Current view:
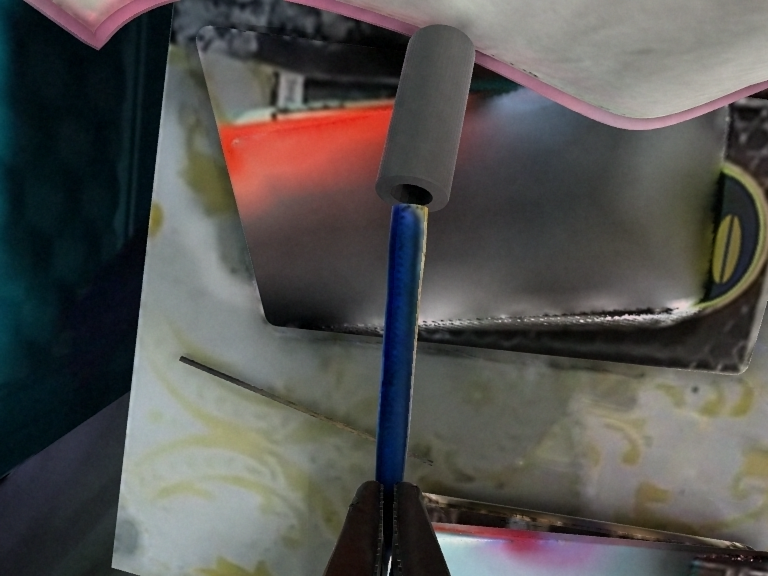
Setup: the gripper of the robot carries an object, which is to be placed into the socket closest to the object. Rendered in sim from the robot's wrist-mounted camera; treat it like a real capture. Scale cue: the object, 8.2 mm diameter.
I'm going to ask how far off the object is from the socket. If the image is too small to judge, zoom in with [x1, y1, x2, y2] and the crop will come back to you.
[310, 110, 500, 300]
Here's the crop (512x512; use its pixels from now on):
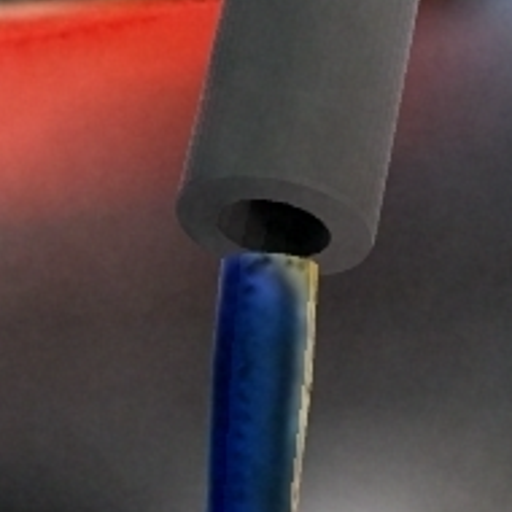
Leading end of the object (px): (269, 264)
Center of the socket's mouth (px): (273, 229)
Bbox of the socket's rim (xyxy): [216, 199, 331, 258]
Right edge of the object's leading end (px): (318, 267)
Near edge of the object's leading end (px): (273, 253)
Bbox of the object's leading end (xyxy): [220, 252, 317, 275]
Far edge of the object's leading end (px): (265, 274)
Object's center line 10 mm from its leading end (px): (260, 385)
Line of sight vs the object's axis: 77°
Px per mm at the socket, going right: 11.8
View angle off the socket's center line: 63°
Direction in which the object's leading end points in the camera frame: [0.08, -1.00, 0.04]
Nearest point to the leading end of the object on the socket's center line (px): (264, 273)
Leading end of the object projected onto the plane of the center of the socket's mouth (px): (278, 219)
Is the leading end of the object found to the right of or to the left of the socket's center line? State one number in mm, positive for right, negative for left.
0.3
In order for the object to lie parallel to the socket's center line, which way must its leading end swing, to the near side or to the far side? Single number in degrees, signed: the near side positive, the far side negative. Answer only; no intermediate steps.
-13
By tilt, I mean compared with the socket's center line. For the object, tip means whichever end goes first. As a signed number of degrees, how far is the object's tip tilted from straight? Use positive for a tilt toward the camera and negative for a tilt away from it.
+13°
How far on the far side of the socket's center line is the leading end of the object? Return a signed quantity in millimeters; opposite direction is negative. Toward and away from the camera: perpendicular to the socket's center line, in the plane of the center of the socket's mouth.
-2.0
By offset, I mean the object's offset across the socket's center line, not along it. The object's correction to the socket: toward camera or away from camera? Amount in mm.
Away from camera, 2.0 mm.
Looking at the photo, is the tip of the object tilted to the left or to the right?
To the left.
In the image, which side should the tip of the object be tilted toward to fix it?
Right
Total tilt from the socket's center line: 15°
